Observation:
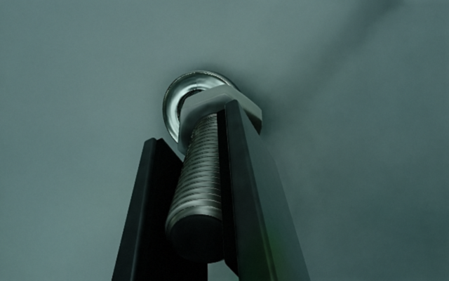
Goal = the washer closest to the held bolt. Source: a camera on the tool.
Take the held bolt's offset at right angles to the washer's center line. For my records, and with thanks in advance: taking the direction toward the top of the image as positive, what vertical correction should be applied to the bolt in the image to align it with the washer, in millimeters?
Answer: +0.8 mm

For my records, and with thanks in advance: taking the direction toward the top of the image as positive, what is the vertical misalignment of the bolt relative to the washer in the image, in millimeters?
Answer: -0.8 mm

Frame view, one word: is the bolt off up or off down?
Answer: down

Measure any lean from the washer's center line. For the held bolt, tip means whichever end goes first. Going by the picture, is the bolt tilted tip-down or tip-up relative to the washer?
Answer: tip-up

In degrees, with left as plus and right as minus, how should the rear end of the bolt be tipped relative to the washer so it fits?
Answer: +15°

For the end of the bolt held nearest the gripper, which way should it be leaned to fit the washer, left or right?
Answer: left

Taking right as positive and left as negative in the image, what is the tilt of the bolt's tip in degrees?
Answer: -15°

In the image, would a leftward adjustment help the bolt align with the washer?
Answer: Yes

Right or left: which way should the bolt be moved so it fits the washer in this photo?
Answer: left
